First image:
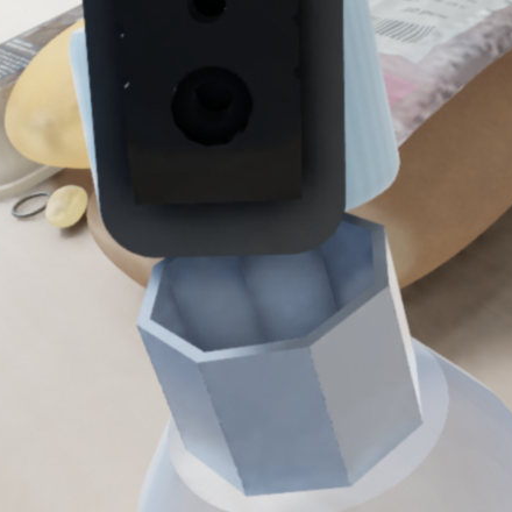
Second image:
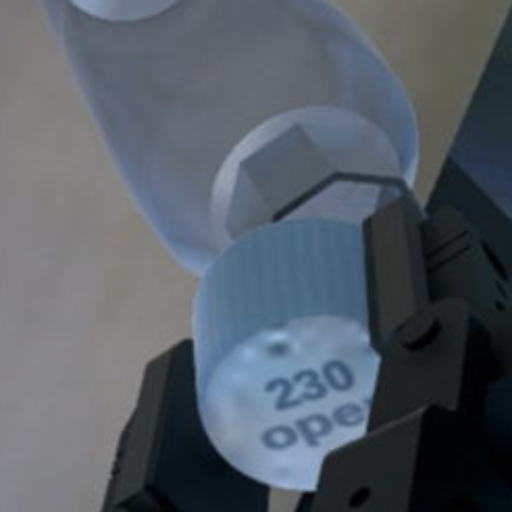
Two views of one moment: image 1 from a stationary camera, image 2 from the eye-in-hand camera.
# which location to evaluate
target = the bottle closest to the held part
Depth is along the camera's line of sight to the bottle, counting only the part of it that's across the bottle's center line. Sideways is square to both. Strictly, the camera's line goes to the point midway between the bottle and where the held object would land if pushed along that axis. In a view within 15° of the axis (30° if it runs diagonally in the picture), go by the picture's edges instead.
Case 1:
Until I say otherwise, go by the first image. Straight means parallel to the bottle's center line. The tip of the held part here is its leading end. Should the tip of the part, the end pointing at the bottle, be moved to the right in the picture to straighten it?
Yes
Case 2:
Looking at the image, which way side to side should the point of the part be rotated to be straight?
Right
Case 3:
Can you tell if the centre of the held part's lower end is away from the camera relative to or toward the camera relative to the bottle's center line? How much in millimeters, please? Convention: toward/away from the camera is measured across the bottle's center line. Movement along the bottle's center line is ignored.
Away, 9.5 mm
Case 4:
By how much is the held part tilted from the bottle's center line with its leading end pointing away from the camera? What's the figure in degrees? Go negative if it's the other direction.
-14
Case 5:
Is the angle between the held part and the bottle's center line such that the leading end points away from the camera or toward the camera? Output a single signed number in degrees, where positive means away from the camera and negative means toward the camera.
-14
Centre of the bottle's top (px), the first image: [260, 274]
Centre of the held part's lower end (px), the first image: [249, 195]
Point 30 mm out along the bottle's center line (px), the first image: [179, 14]
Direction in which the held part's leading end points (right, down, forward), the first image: [0.21, 0.95, 0.22]
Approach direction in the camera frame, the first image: [0.30, 0.85, 0.43]
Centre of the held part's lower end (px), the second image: [307, 309]
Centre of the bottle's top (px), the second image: [347, 254]
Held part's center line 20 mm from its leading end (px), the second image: [318, 396]
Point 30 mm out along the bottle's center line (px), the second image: [422, 359]
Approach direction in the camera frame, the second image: [-0.36, -0.48, 0.80]
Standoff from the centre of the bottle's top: 4.5 mm
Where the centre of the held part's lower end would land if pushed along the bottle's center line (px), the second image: [298, 294]
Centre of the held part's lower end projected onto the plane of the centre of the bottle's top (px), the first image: [259, 228]
